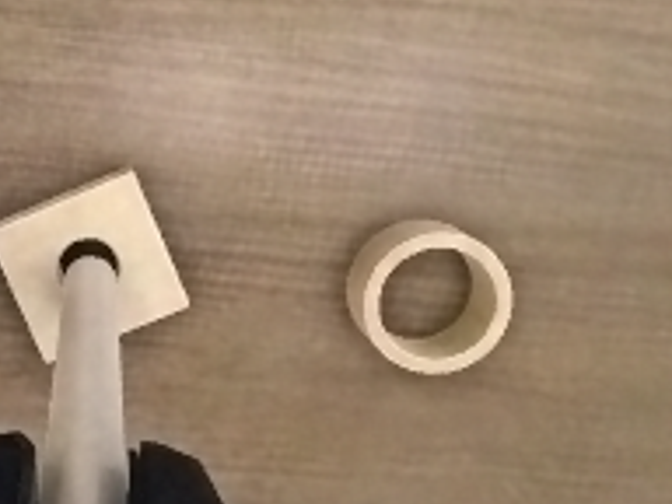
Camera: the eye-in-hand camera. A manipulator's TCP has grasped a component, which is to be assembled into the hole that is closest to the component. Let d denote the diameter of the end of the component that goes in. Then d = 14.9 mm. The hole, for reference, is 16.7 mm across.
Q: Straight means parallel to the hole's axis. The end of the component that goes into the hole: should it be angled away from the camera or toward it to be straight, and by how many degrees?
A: Away from the camera, 4°

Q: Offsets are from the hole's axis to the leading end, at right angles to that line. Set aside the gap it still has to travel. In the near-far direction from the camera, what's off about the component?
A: It's too far from the camera.
